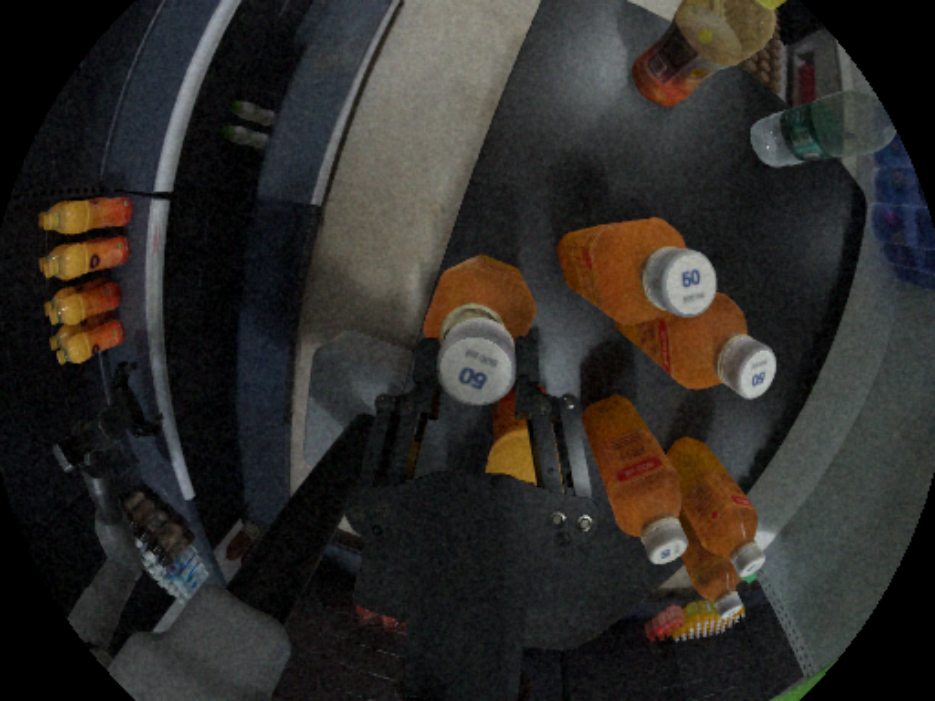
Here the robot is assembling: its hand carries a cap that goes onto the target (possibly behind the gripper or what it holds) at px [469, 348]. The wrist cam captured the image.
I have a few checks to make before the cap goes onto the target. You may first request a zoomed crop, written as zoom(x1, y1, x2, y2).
zoom(360, 250, 550, 440)
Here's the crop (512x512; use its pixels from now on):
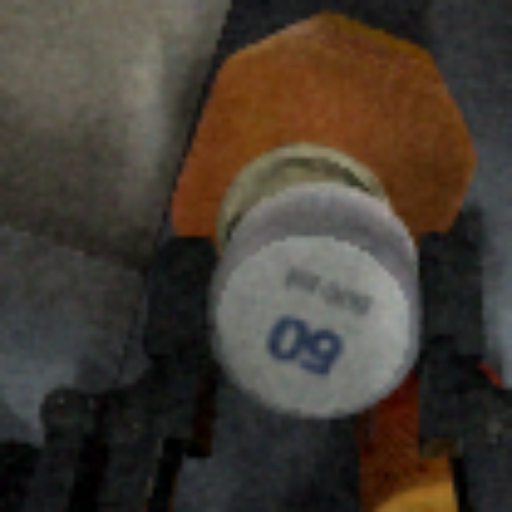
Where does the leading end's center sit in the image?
(321,276)
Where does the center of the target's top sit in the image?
(294,264)
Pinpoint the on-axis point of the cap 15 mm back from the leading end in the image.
(315,312)
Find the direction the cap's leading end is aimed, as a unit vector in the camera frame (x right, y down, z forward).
[0.09, -0.34, 0.93]
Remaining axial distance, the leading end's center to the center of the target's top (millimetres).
Unclear from this far: roughly 0 to 9 mm. A closer look would settle it.
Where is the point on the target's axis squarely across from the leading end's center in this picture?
(293,269)
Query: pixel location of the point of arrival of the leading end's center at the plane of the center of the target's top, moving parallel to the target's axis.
(322,271)
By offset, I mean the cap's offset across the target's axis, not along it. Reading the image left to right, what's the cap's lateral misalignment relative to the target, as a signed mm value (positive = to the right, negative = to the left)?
+4.8 mm
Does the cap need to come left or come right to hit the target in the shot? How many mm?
Left, 4.8 mm
